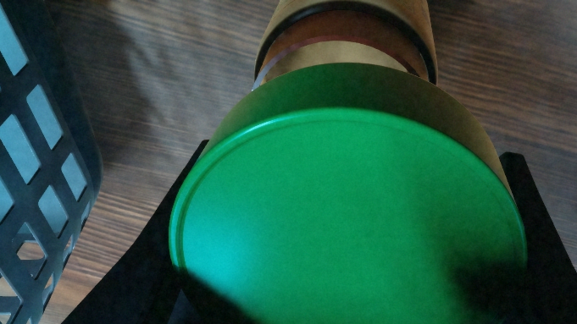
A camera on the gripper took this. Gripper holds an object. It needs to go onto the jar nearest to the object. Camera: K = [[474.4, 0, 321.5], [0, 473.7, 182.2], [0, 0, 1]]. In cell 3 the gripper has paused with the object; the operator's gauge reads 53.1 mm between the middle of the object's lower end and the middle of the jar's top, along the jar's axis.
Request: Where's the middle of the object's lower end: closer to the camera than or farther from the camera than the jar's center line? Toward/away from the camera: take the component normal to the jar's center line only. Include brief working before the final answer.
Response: Leading end at [347, 208], jar at [338, 122]
Gap along the axis ≈ 53.1 mm
Pushed straight on, it lands at [358, 87]
Its miss has a component of 36.8 px closer to the camera
Scale that way ≈ 2.74 px/mm
Offset = 36.8 / 2.74 = 13.4 mm
So: closer

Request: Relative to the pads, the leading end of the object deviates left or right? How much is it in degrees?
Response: 0°

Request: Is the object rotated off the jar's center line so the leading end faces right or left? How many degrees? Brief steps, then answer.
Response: Leading end at [347, 208]
20 mm back along its center line: [341, 270]
If it were straight, that would be at [341, 282]
The difference has a component of 1.6 px left
At about 5.37 px/mm, that's 1.6 / 5.37 = 0.3 mm
Its back end leans asin(0.3 / 20) = 1° that way, so its leading end points right
So: right, 1°

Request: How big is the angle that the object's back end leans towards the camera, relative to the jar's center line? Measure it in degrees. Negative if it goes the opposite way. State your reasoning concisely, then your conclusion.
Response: If it were straight, the object would be seen about 44° from end-on
It's seen about 35° from end-on
Its back end leans 44 - 35 = 9° closer to the camera, so its leading end points farther from the camera
So: 9

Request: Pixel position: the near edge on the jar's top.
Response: [347, 34]

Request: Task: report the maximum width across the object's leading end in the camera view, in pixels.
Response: 303 px

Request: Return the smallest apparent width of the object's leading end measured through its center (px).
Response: 251 px

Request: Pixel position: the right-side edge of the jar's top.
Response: [430, 132]

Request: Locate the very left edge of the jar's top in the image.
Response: [247, 112]

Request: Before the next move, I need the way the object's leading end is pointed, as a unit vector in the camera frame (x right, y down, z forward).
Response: [0.11, -0.52, 0.85]

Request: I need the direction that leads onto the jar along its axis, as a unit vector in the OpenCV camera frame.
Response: [0.10, -0.65, 0.75]
